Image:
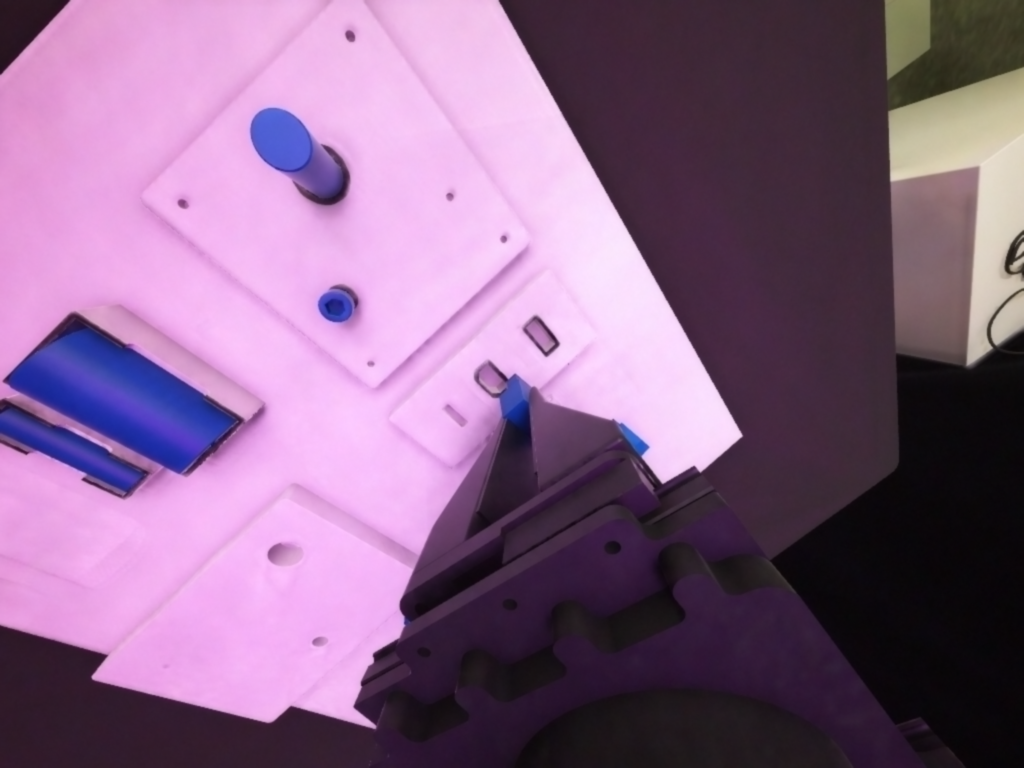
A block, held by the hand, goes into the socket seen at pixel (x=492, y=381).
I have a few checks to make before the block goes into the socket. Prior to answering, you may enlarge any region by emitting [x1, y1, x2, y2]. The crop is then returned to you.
[440, 320, 570, 450]
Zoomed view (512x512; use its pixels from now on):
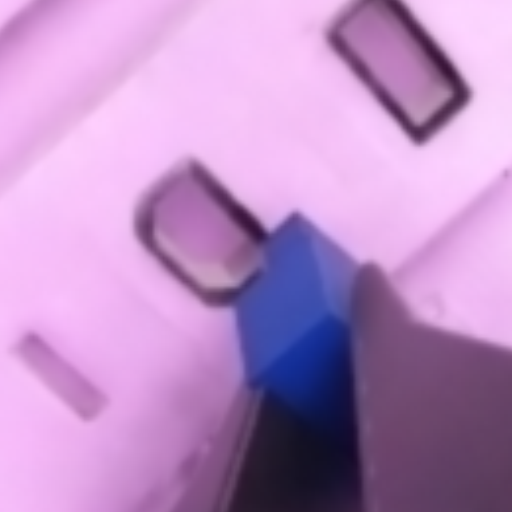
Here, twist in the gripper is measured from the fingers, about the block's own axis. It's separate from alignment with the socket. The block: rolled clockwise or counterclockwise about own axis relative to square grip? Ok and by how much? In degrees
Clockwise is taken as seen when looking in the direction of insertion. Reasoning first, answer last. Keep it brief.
Across its leading end, its midline runs from (296,291) to (343,249)
Square in the fingers, that would run from (294,289) to (345,251)
So it's rolled about 5° counterclockwise
Final answer: Counterclockwise, 5°
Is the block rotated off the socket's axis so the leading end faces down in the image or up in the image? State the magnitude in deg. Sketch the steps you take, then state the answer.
Leading end at (319,270)
20 mm back along its center line: (347,367)
If it were straight, that would be at (371,335)
The difference has a component of 31.3 px down in the image
At about 8.5 px/mm, that's 31.3 / 8.5 = 3.7 mm
Its back end leans asin(3.7 / 20) = 11° that way, so its leading end points up in the image
Final answer: Up, 11°
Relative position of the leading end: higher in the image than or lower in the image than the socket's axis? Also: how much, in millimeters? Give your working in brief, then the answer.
Leading end at (319,270), socket at (205,241)
Gap along the axis ≈ 30.0 mm
Pushed straight in, it lands at (261,197)
Its miss has a component of 39.2 px up in the image
Scale that way ≈ 6.67 px/mm
Offset = 39.2 / 6.67 = 5.9 mm
Final answer: Higher, 5.9 mm
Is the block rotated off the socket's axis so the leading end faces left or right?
Right
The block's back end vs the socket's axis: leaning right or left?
Left
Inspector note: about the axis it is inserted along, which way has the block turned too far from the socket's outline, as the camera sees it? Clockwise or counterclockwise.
counterclockwise
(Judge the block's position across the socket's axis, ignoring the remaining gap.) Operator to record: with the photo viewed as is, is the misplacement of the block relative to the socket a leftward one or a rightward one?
Rightward
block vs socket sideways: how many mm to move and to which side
8.3 mm, left
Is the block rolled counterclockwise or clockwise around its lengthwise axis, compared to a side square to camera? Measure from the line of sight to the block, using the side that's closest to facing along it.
Counterclockwise
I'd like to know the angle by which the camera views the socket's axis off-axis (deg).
22°
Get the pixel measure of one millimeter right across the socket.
6.9
